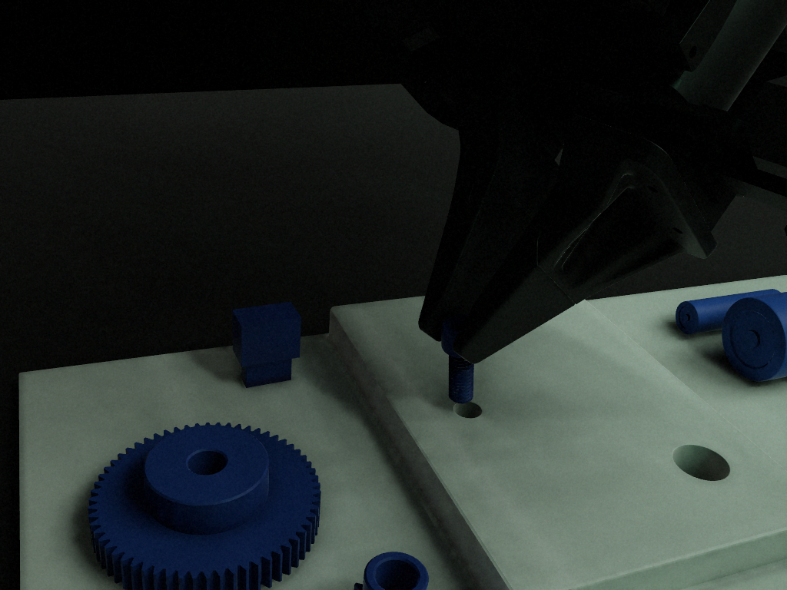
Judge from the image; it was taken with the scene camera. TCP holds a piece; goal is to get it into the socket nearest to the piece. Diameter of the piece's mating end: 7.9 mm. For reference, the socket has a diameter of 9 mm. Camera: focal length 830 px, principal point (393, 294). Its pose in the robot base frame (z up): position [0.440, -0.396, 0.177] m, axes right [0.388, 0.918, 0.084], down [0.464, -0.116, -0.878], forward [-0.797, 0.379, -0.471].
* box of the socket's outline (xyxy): [453, 401, 481, 417]

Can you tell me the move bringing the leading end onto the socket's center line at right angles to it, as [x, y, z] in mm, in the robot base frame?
[0.8, 2.8, 0.0]
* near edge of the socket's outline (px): (466, 417)
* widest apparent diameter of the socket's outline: 28 px
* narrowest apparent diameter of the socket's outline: 16 px

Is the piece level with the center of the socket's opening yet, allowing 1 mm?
no
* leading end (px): (460, 396)
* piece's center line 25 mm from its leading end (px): (461, 332)

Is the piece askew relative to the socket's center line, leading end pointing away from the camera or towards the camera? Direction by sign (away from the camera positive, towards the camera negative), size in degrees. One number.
6

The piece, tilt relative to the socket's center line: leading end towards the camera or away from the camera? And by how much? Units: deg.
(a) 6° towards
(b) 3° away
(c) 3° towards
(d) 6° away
d
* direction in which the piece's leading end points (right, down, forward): [0.03, 0.84, 0.55]

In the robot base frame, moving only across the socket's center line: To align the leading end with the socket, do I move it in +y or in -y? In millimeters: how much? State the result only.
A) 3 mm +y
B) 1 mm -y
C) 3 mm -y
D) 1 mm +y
A
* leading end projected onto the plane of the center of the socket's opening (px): (458, 409)
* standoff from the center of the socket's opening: 5 mm

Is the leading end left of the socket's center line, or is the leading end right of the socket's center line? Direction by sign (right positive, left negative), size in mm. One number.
-3

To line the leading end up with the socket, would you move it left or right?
right
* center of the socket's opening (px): (467, 409)
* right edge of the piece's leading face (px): (473, 397)

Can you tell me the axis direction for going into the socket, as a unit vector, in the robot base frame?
[0.00, 0.00, -1.00]

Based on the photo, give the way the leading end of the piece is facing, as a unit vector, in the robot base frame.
[-0.04, 0.14, -0.99]

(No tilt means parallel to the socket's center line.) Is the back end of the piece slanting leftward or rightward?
It slants leftward.

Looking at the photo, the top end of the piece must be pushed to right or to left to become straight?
right
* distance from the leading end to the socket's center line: 3 mm
